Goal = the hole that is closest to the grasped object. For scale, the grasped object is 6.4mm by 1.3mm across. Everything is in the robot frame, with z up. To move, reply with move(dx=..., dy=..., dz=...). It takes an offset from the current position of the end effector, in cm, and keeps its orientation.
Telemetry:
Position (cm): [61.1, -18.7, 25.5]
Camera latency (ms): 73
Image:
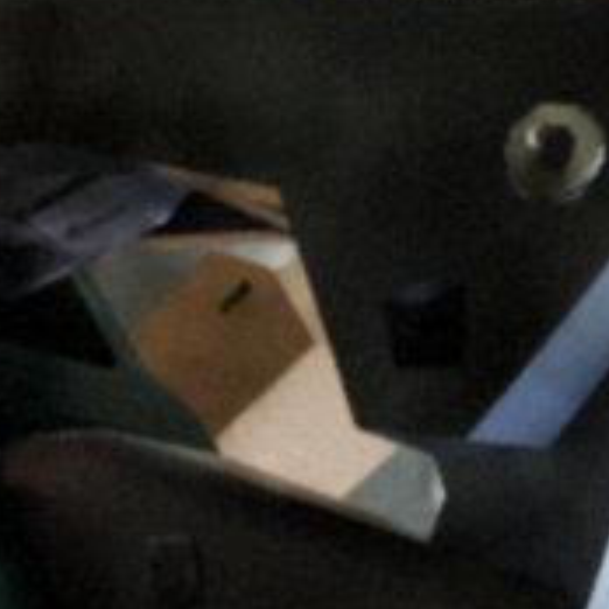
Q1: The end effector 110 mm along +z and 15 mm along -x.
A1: move(dx=-1.5, dy=0.0, dz=11.0)
